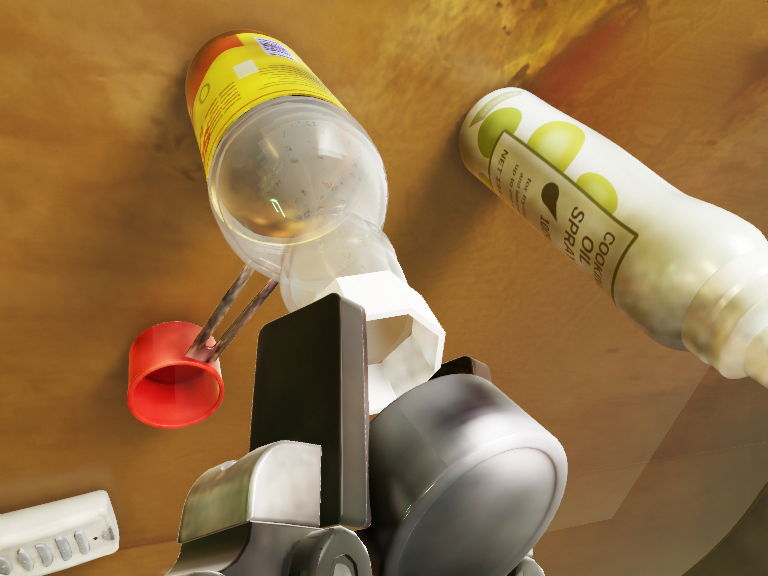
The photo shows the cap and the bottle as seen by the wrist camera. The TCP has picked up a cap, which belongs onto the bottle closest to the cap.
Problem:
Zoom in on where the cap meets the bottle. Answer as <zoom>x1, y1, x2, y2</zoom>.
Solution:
<zoom>210, 196, 590, 576</zoom>
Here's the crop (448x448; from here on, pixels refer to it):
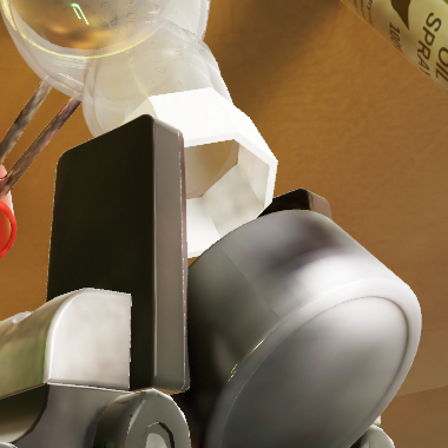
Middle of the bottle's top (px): (200, 200)
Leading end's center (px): (251, 308)
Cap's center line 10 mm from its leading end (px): (290, 355)
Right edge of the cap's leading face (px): (343, 239)
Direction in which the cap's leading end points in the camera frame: [-0.49, -0.43, 0.76]
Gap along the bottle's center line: 24 mm
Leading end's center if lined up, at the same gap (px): (251, 308)
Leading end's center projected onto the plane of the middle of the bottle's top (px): (200, 200)
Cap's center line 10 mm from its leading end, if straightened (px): (277, 365)

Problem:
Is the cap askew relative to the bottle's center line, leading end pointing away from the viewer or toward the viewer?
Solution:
Away
